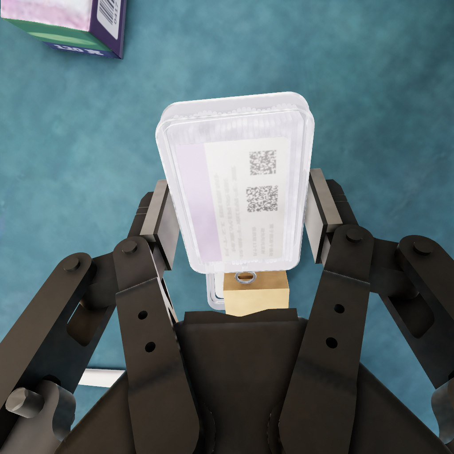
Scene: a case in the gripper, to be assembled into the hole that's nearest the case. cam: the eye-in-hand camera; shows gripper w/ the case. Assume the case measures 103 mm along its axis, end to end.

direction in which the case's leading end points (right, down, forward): [0.10, 0.75, 0.65]
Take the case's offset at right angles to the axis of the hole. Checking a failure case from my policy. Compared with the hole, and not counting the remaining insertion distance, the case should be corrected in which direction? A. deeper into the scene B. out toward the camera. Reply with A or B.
A
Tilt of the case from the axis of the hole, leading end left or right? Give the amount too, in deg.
1° right
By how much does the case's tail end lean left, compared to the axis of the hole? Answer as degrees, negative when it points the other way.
1
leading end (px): [246, 283]
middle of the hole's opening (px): [245, 277]
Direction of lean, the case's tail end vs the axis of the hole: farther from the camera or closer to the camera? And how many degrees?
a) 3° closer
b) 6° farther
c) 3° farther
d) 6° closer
d
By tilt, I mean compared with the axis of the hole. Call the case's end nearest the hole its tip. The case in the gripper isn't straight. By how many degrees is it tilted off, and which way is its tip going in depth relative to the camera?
6°, tip away from the camera
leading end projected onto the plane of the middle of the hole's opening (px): [246, 284]
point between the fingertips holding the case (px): [239, 193]
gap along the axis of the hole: 1 mm
